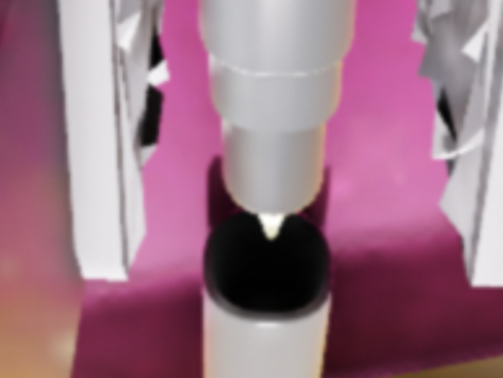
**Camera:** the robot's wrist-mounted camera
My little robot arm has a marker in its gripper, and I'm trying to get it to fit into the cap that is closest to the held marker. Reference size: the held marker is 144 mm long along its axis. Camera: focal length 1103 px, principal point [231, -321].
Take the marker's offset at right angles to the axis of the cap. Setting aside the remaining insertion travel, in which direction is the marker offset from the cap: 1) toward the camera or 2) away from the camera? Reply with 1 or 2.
2
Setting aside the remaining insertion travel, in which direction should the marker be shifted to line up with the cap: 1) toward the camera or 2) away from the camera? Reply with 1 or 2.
1
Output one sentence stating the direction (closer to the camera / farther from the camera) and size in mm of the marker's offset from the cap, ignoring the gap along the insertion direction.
The marker is 2.3 mm farther from the camera.
